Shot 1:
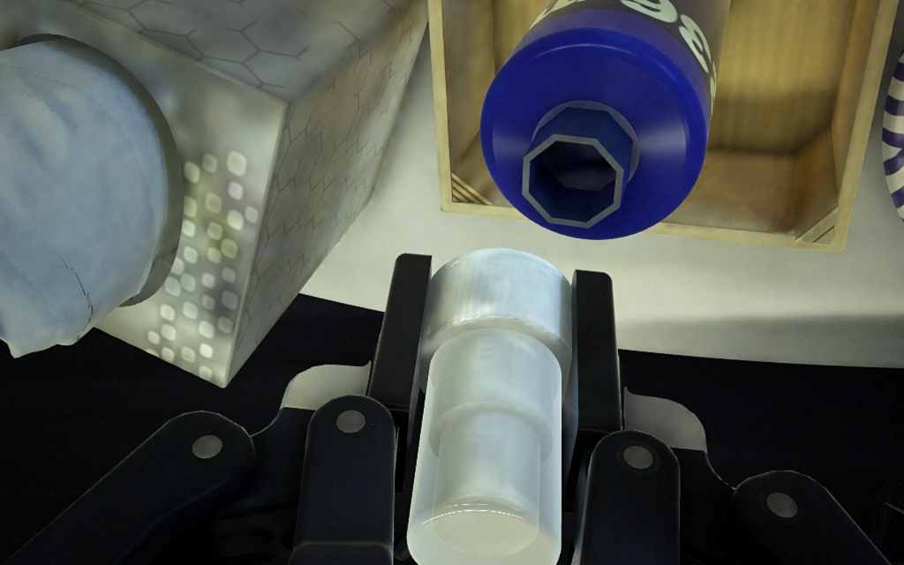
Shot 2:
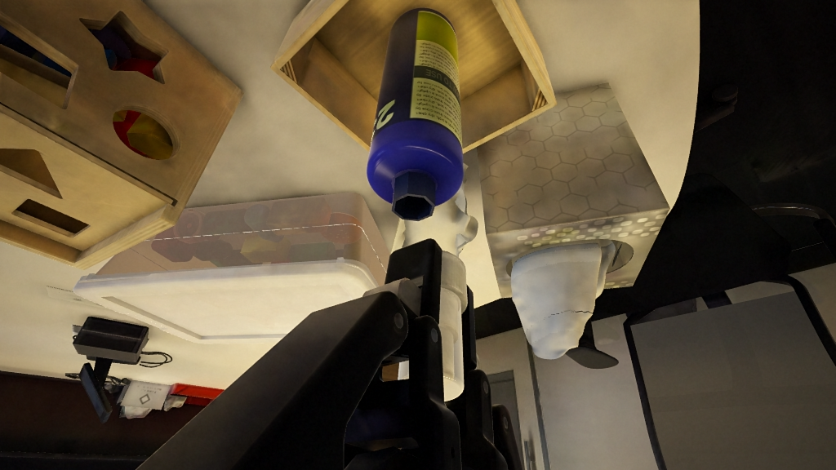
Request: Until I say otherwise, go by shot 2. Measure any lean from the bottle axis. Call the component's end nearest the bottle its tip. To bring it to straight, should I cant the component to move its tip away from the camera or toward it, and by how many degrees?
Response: Tip toward the camera, 13.7°
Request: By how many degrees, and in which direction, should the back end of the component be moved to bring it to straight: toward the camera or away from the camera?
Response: 13.7°, away from the camera
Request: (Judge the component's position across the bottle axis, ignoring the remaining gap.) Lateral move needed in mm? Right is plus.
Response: -10.5 mm
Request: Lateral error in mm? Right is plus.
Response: 10.5 mm
